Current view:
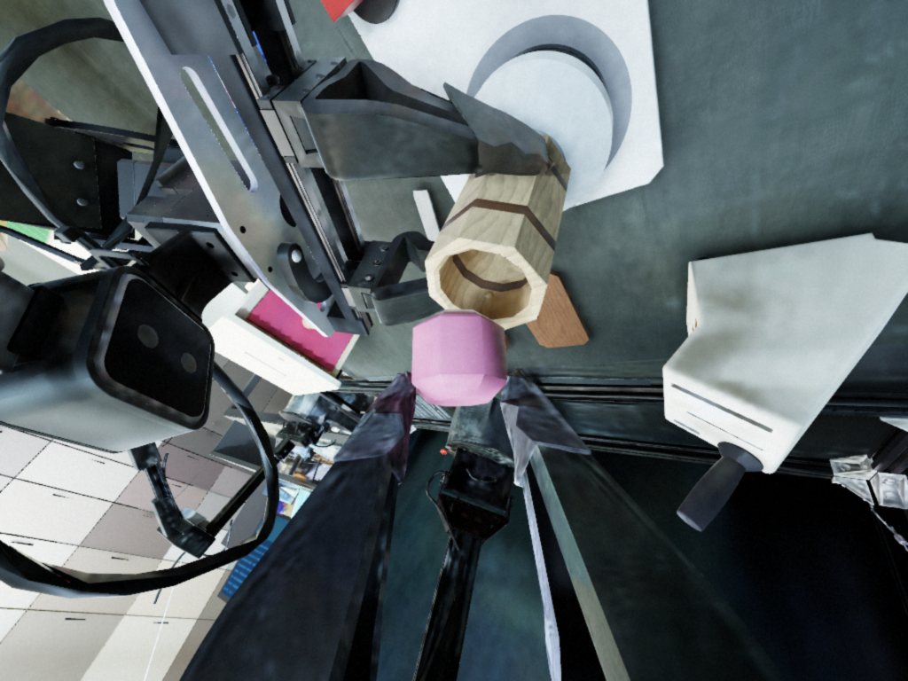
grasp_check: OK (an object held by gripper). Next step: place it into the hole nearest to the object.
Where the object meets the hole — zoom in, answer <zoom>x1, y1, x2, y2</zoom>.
<zoom>310, 170, 610, 470</zoom>
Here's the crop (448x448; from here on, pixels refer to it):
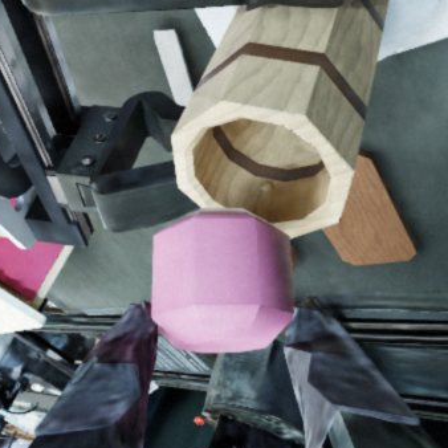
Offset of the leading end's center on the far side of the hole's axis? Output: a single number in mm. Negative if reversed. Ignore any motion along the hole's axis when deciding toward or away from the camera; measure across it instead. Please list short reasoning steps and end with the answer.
Leading end at (219, 226), hole at (257, 180)
Gap along the axis ≈ 18.4 mm
Pushed straight in, it lands at (243, 166)
Its miss has a component of 7.8 px to the near side
Scale that way ≈ 2.92 px/mm
Offset = 7.8 / 2.92 = 2.7 mm
=> -2.7
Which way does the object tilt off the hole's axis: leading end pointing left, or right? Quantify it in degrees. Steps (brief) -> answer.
Leading end at (219, 226)
20 mm back along its center line: (222, 319)
If it were straight, that would be at (188, 307)
The difference has a component of 35.9 px right
At about 5.17 px/mm, that's 35.9 / 5.17 = 6.9 mm
Its tail end leans asin(6.9 / 20) = 20° that way, so its leading end points left
=> 20 degrees left
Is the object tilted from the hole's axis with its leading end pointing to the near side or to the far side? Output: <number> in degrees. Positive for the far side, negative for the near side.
-10
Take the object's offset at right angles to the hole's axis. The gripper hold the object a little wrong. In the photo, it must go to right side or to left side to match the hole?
Right side
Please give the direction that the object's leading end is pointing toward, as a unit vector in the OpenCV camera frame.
[-0.02, -0.93, 0.36]
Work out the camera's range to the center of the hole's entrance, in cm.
11.5 cm
